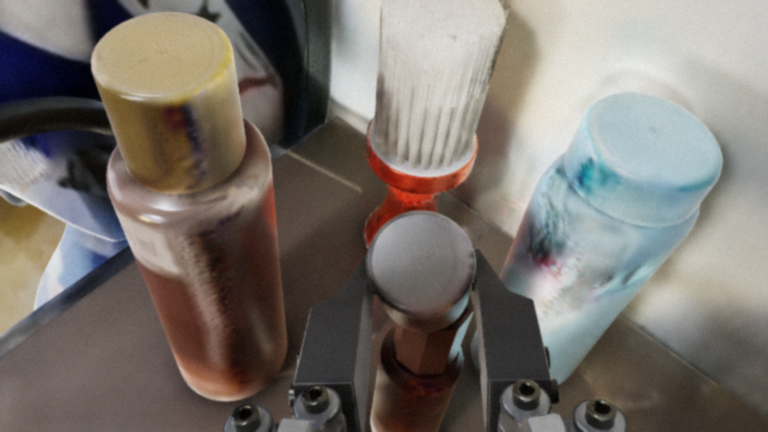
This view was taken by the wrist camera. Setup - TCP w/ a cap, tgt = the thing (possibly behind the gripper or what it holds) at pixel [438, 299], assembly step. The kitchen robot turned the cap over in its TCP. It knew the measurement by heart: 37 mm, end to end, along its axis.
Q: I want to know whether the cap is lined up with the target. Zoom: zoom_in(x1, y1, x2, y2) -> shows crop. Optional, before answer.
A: zoom_in(350, 150, 610, 410)
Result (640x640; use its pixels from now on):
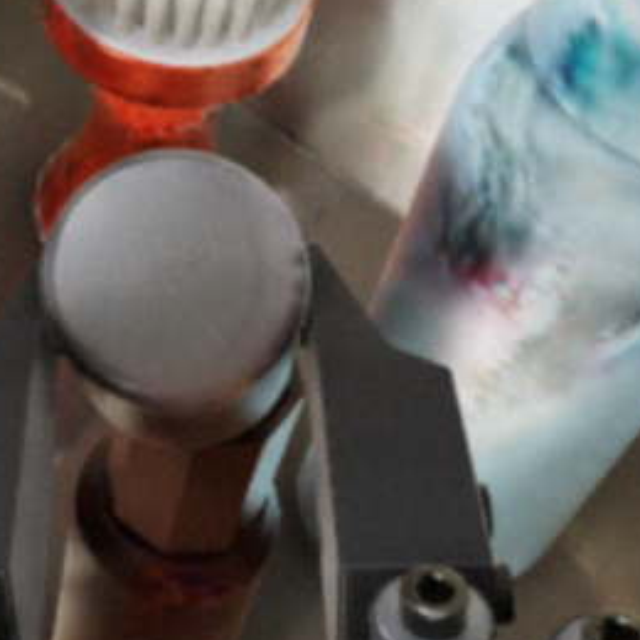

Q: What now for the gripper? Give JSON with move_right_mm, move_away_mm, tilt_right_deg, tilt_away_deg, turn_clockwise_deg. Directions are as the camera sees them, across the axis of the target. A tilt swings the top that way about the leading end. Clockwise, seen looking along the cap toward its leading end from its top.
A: {"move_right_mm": 5.4, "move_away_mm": 0.4, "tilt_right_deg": 4, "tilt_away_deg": 22, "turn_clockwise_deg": 0}
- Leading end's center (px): (182, 338)
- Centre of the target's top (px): (217, 369)
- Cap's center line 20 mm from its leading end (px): (175, 304)
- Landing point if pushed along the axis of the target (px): (176, 360)
